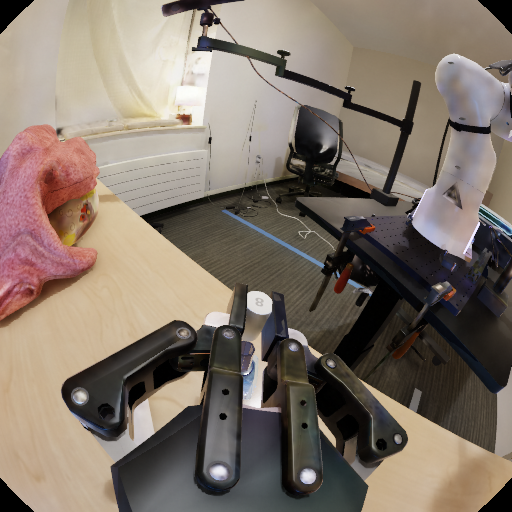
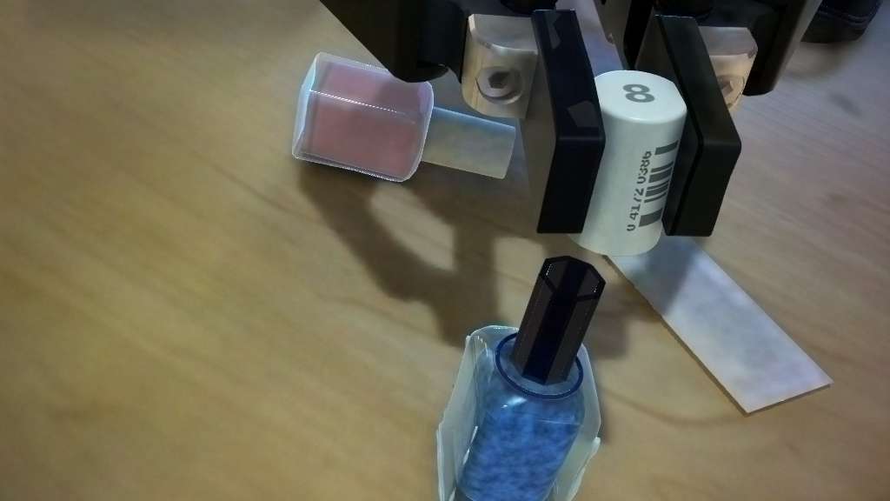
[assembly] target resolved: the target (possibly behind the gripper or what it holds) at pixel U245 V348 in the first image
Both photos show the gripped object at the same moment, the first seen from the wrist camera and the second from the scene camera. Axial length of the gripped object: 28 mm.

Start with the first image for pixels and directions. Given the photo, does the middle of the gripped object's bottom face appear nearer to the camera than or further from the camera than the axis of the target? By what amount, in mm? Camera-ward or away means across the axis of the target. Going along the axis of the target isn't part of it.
3.6 mm further
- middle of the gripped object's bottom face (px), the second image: (610, 227)
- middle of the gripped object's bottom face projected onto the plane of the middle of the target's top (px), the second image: (584, 292)
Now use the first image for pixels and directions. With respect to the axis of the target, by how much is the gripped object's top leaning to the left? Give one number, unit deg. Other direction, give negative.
-9
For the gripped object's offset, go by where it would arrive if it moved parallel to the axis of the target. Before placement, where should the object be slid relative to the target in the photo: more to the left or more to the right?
It should be slid more to the right.
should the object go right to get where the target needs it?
yes
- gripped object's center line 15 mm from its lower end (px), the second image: (624, 157)
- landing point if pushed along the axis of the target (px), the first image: (243, 343)
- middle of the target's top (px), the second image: (572, 278)
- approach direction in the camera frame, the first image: [-0.16, 0.81, 0.57]
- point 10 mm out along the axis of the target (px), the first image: (247, 340)
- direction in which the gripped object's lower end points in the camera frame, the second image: [-0.06, 0.79, 0.61]
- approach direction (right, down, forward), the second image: [-0.21, 0.76, 0.62]
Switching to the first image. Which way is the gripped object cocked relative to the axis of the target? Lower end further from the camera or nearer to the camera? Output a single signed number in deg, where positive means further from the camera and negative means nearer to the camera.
1
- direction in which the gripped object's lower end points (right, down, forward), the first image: [-0.30, 0.76, 0.58]
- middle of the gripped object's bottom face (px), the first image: (246, 329)
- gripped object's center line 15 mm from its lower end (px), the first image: (252, 315)
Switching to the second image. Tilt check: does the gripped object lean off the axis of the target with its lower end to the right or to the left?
right
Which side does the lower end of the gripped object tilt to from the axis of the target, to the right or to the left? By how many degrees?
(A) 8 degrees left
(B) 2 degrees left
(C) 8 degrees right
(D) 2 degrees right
C
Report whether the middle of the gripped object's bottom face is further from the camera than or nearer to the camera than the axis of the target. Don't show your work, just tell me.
nearer
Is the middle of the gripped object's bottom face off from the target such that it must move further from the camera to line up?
yes
